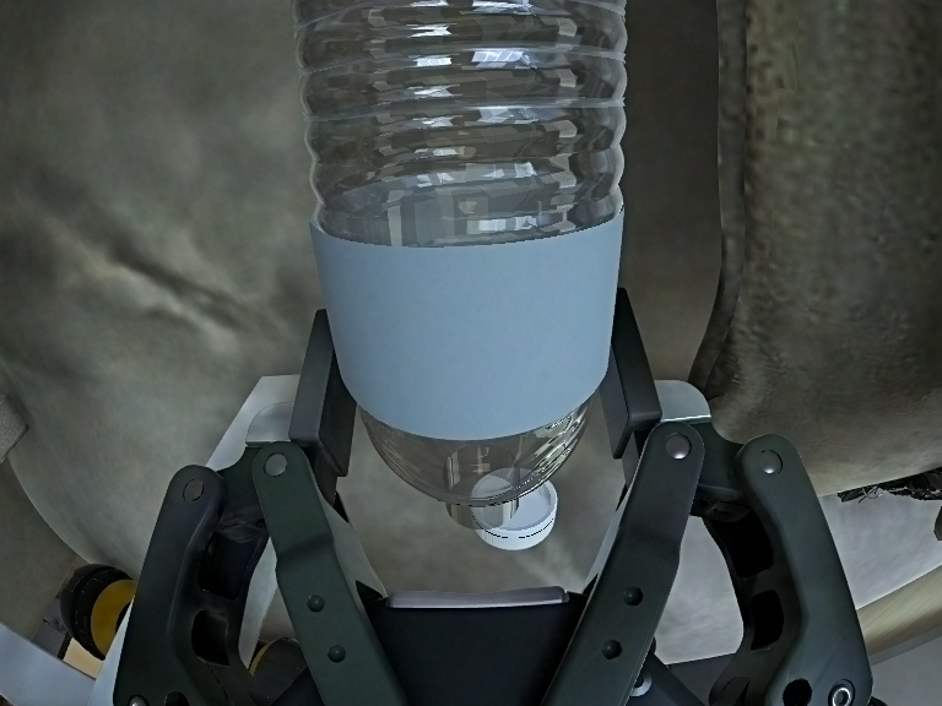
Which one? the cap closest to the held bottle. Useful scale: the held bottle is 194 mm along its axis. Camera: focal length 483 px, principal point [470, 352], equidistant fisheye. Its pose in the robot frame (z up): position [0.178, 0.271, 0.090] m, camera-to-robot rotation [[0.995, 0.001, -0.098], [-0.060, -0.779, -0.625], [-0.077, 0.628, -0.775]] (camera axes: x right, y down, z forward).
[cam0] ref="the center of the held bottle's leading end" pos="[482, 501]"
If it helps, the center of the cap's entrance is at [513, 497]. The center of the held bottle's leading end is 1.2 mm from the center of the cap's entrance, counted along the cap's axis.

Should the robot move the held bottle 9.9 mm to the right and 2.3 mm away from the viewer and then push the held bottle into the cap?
Yes. It's already straight, so go ahead.
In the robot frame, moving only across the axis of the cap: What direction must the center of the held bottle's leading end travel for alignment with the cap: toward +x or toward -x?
+x
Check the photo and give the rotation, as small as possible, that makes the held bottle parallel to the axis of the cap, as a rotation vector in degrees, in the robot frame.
[0, 0, 0]
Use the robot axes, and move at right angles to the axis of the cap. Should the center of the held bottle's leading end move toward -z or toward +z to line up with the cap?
-z
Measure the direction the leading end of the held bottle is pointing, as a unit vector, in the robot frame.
[0.00, -0.99, 0.12]
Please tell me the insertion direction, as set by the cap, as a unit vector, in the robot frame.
[0.00, -0.99, 0.11]
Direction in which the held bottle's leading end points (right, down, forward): [0.05, 0.85, 0.53]
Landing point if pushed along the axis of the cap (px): [482, 503]
